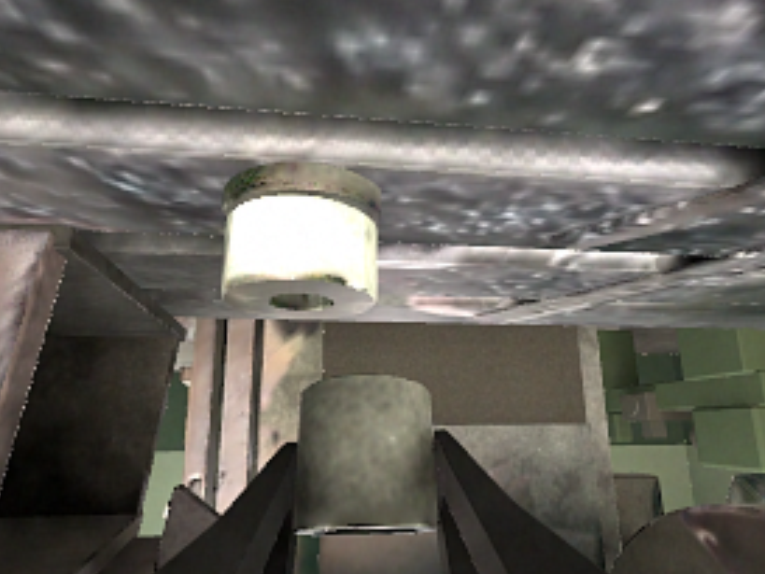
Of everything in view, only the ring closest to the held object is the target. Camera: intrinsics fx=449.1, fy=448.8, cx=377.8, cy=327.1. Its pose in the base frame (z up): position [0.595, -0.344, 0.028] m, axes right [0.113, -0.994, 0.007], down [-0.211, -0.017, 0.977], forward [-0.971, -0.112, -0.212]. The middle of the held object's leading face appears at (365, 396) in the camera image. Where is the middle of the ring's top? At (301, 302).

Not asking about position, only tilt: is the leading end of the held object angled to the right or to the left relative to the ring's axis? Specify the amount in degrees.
Right, 0.6°
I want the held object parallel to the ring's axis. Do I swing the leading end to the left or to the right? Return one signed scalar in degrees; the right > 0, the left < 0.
-0.6
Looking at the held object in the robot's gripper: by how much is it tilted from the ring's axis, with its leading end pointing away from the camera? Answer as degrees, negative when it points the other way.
15.2
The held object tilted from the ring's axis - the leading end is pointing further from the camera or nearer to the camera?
Further
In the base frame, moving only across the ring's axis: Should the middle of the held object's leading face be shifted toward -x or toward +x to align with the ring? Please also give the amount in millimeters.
Hard to tell from this view: probably between 5.0 mm -x and 7.0 mm +x. A closer look or another angle would help.
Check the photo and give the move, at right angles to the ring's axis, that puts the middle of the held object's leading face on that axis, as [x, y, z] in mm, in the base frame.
[3.5, 17.3, 0.0]
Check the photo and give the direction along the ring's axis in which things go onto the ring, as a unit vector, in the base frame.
[0.00, 0.00, -1.00]
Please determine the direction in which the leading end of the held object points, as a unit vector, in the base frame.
[-0.26, -0.01, -0.97]
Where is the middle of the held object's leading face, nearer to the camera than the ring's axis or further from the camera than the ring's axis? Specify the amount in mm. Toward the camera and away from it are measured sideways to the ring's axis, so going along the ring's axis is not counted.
Hard to tell from this view: somewhere between 5.0 mm nearer and 6.0 mm further. I'd look again from closer, or from another side.
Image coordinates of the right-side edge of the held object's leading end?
(428, 396)
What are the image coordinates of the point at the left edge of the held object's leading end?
(300, 395)
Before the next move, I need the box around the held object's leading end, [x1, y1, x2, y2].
[300, 372, 429, 414]
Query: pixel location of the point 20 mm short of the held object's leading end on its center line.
(366, 474)
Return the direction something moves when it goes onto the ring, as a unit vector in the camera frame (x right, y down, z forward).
[-0.01, -0.98, 0.21]
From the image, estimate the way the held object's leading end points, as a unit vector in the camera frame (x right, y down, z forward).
[-0.02, -0.89, 0.46]
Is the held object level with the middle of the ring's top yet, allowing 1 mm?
No
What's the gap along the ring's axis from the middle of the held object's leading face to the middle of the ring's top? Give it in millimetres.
24.3 mm
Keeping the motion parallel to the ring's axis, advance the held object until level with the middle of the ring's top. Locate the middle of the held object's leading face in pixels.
(365, 307)
